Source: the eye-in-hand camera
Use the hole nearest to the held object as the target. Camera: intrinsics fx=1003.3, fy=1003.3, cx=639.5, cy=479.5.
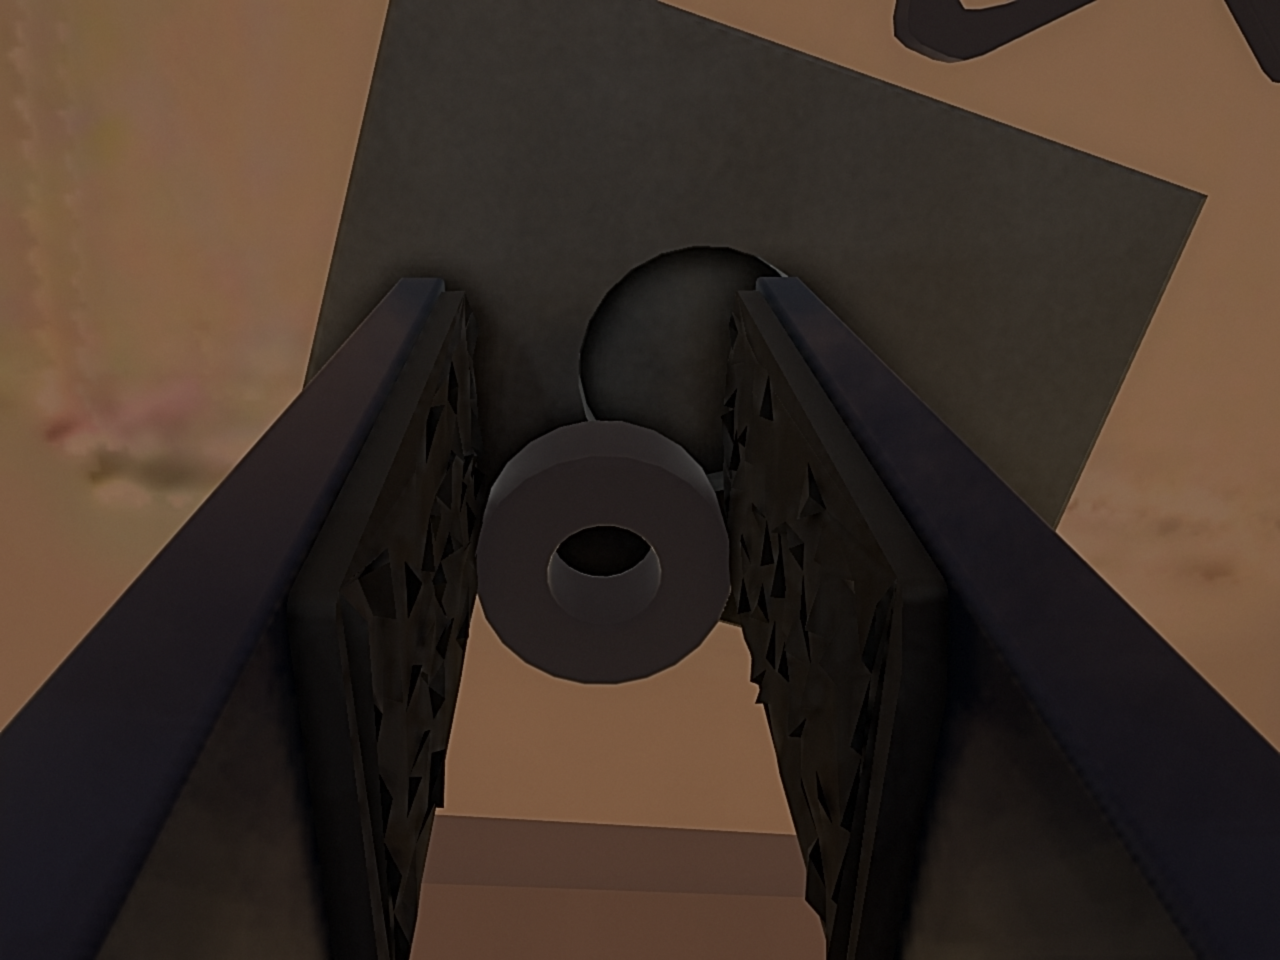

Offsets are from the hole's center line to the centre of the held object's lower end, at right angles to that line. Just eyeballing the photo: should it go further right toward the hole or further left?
It should go further right.
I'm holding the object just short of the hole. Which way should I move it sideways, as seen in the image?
Right.
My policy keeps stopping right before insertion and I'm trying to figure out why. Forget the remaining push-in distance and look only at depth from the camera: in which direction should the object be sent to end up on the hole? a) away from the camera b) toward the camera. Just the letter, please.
b
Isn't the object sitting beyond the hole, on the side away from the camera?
Yes
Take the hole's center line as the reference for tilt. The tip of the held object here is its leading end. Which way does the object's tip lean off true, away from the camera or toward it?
Toward
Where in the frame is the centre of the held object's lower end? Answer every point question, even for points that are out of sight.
(602, 529)
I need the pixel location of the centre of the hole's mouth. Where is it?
(703, 373)
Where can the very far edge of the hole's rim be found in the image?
(727, 489)
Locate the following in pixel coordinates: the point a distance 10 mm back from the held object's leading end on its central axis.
(604, 579)
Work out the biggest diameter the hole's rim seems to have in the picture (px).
252
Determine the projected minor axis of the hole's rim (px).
243
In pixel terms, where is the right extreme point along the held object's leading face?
(718, 503)
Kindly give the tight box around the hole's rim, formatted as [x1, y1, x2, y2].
[578, 245, 827, 492]
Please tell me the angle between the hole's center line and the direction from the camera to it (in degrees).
13
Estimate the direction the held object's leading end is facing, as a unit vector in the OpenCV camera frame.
[-0.05, -0.39, 0.92]
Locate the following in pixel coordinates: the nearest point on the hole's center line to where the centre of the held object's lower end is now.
(707, 381)
